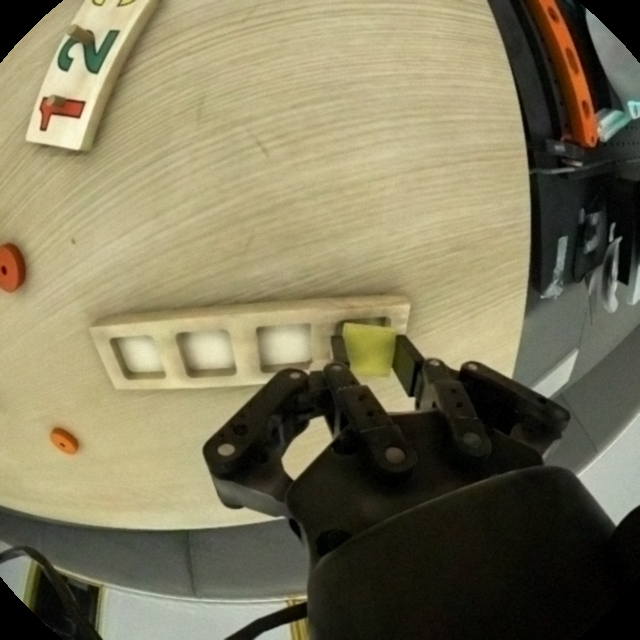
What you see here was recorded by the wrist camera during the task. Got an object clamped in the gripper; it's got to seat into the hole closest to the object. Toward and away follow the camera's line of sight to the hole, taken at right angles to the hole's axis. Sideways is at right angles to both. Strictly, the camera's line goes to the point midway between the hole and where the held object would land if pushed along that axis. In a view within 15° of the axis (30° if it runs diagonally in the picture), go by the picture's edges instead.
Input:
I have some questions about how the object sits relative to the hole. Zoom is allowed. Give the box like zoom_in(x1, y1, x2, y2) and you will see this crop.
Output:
zoom_in(300, 270, 410, 380)
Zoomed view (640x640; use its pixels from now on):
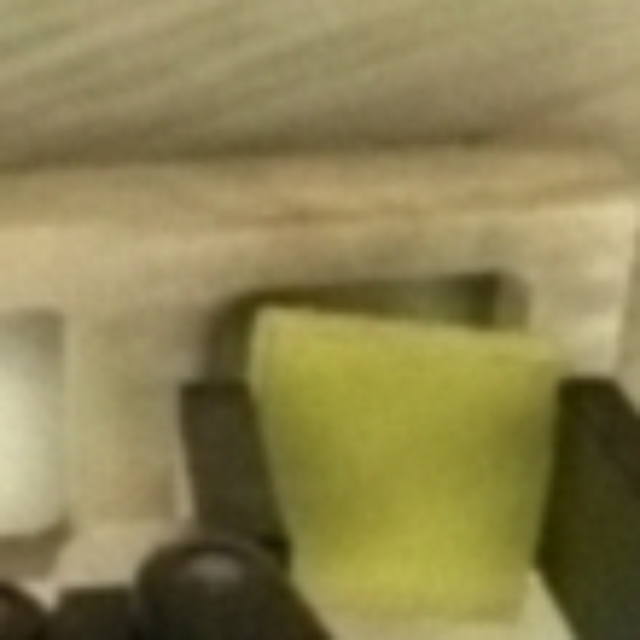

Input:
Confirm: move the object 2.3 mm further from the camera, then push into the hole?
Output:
Not yet. Swing the object's rear end 17° further from the camera, pivoting on its leading end. Twist it 8° anticlockwise, as seen from its rear end. Then make that move, and slide it straight in.

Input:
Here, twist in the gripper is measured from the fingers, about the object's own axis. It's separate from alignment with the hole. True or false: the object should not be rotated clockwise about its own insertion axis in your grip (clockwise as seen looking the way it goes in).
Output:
True

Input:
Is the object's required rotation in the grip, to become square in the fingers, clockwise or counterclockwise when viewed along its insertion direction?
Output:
Counterclockwise

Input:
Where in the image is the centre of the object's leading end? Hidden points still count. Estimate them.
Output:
(381, 452)

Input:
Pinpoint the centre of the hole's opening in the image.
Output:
(370, 421)

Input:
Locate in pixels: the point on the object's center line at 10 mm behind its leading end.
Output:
(401, 483)

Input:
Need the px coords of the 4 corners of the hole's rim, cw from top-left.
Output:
(221, 292), (536, 267), (495, 531), (209, 564)

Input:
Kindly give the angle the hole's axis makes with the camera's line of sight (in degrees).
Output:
38°

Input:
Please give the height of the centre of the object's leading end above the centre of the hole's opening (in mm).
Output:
8.6 mm

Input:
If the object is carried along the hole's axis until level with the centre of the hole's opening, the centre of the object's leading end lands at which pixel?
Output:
(358, 408)
